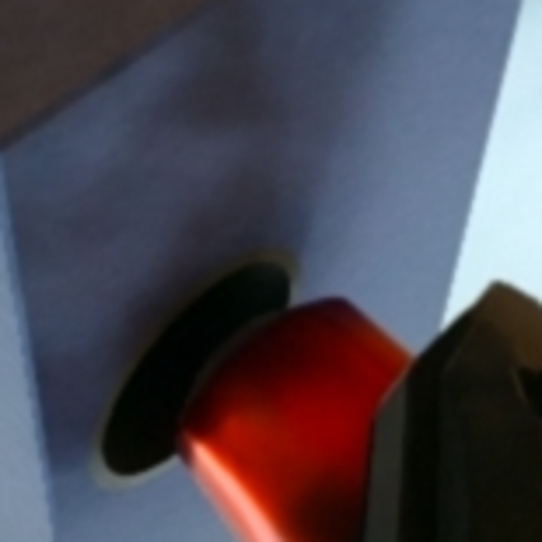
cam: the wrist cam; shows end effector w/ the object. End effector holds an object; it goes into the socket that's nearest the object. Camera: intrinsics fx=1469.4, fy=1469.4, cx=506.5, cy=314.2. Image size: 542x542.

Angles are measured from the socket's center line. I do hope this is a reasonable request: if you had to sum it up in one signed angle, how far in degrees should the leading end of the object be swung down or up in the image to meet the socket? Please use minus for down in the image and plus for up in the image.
-8°
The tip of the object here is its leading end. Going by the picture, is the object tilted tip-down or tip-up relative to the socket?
tip-up
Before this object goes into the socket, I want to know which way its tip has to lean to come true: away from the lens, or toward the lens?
Away from the lens
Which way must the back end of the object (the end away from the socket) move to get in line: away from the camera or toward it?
Toward it
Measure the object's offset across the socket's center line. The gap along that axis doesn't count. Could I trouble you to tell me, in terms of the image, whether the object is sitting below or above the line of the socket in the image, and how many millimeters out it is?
Above, 3.9 mm
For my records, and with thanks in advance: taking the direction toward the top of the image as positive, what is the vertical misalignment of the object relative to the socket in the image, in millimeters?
+3.9 mm
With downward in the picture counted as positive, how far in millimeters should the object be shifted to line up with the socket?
+3.9 mm
